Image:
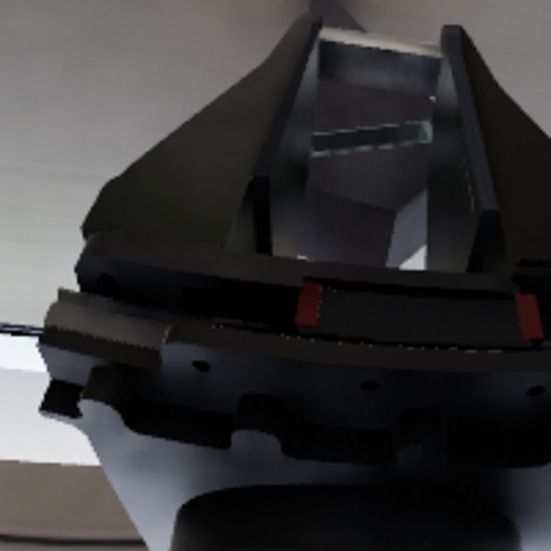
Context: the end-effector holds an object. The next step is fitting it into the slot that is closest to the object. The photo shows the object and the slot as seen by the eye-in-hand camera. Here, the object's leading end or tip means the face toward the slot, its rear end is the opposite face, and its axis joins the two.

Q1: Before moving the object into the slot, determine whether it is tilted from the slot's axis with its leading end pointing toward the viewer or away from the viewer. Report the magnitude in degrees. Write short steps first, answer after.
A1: If it were straight, the object would be seen about 49° from end-on
It's seen about 56° from end-on
Its rear end leans 56 - 49 = 7° away from the viewer, so its leading end points toward the viewer
Final answer: Toward, 7°

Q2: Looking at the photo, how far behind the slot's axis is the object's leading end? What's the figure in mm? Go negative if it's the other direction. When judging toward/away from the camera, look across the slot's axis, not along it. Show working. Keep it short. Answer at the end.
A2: Leading end at (378, 80), slot at (370, 138)
Gap along the axis ≈ 20.3 mm
Pushed straight in, it lands at (370, 138)
Its miss has a component of 0.2 px away from the viewer
Scale that way ≈ 2.73 px/mm
Offset = 0.2 / 2.73 = 0.1 mm
Final answer: 0.1

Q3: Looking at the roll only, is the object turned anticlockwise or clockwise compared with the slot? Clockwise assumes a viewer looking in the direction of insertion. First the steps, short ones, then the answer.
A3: Across its leading end, its midline runs from (317, 71) to (439, 90)
Matched to the slot, that would run from (317, 85) to (435, 76)
So it's rolled about 22° clockwise
Final answer: Clockwise

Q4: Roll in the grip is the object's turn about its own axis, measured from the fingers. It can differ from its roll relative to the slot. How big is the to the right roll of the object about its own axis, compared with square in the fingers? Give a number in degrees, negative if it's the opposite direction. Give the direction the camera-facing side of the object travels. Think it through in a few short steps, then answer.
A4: Across its leading end, its midline runs from (317, 71) to (439, 90)
Square in the fingers, that would run from (316, 74) to (439, 87)
So it's rolled about 4° to the left
Final answer: -4
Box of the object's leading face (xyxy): [314, 64, 439, 97]
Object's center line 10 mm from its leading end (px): (382, 46)
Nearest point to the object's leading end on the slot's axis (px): (377, 81)
